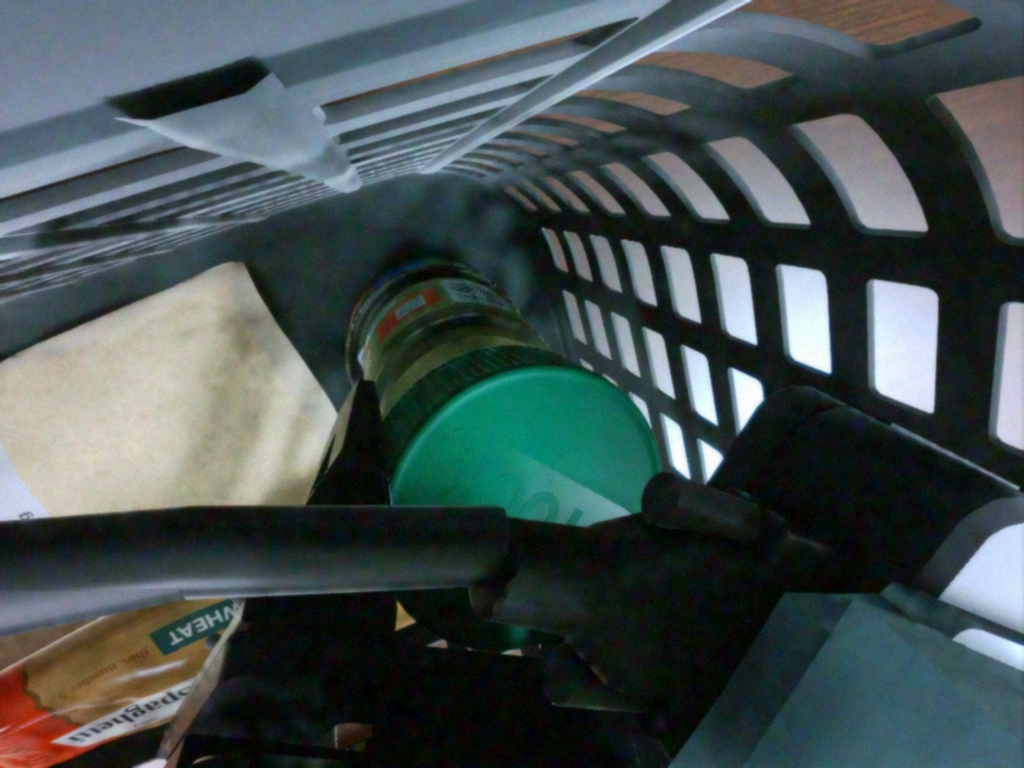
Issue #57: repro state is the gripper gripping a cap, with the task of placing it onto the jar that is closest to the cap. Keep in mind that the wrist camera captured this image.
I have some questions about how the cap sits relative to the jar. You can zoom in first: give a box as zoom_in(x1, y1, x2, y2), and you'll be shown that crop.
zoom_in(240, 110, 800, 670)
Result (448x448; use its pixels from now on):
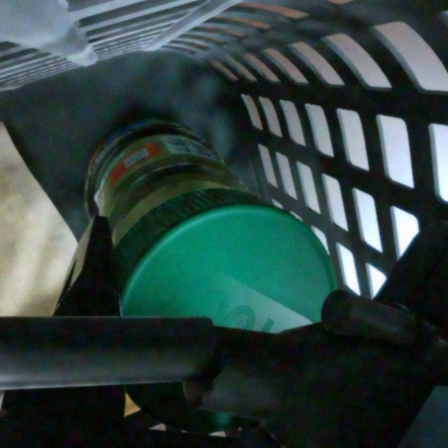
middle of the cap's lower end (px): x=210, y=296
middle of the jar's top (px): x=191, y=255
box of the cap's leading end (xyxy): [97, 187, 306, 396]
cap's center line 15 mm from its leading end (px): x=228, y=316
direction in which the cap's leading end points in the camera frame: [-0.35, -0.21, 0.91]
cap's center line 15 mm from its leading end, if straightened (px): x=222, y=324
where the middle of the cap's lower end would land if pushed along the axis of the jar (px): x=187, y=244
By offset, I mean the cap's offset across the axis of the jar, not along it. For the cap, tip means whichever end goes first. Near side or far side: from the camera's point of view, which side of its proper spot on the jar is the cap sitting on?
Near side
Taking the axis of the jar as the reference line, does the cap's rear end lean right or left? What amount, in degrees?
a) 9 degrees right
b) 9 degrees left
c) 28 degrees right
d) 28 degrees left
a
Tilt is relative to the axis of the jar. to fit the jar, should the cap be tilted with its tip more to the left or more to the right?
right
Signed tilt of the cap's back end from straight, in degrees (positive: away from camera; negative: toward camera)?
-6°
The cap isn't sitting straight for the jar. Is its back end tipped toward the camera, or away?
Toward
